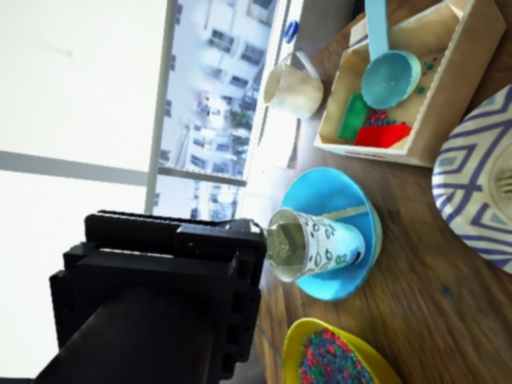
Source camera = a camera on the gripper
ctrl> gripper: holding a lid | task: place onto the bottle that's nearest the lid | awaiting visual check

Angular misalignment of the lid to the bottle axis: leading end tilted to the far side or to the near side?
far side
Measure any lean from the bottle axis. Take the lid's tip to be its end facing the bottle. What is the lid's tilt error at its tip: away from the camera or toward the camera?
The tip is off by 7° away from the camera.
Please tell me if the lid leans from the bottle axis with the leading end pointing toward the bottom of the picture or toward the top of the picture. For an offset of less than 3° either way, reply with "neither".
up
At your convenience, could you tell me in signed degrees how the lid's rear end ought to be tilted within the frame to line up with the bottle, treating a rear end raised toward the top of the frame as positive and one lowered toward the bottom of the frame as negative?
+9°
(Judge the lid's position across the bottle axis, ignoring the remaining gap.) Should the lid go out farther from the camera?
Yes
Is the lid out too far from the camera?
No
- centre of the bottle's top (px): (261, 243)
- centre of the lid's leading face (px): (254, 242)
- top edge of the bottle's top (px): (261, 227)
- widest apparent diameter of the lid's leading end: 44 px
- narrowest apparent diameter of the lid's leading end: 23 px
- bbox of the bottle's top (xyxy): [254, 227, 269, 261]
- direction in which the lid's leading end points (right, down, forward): [0.83, 0.01, 0.56]
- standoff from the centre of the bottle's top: 15.9 mm
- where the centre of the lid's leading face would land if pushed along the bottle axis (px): (267, 242)
